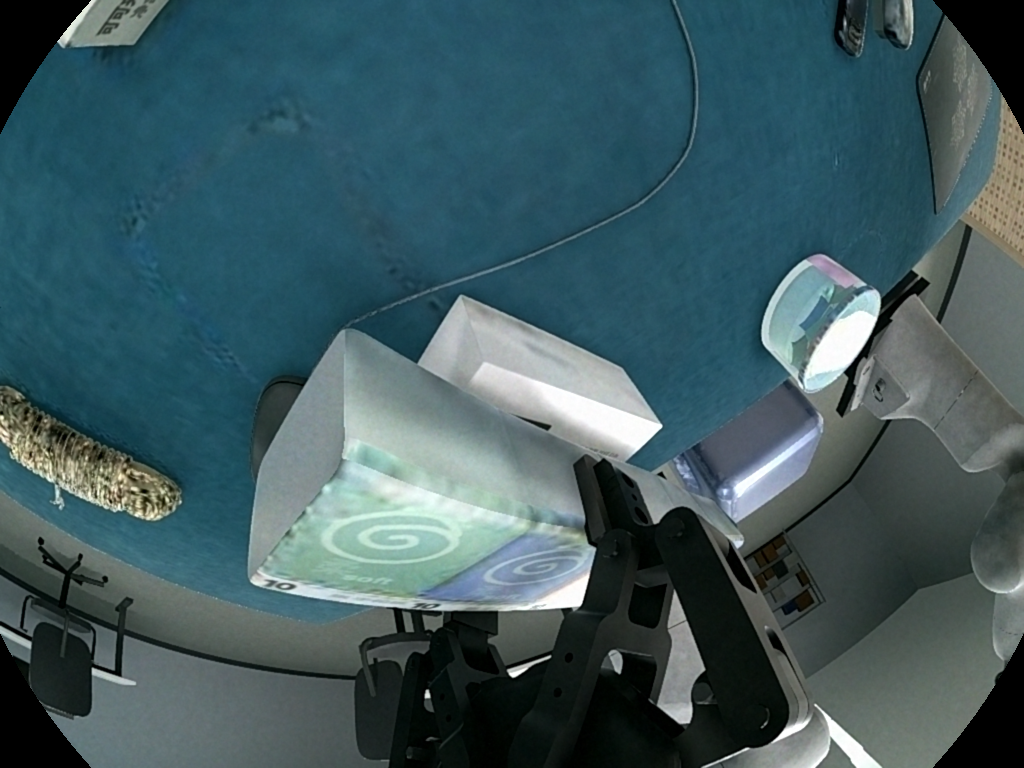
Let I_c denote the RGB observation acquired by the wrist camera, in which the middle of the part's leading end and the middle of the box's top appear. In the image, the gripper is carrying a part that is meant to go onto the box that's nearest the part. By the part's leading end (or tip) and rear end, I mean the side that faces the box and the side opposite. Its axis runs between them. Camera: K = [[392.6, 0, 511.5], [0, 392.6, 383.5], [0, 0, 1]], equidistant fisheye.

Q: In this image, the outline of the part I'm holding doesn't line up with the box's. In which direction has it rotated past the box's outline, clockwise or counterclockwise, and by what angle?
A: Clockwise, 9°.
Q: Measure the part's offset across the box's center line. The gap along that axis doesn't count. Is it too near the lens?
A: No
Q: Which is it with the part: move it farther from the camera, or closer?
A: Move it closer to the camera, 12.9 mm.
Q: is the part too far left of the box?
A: yes
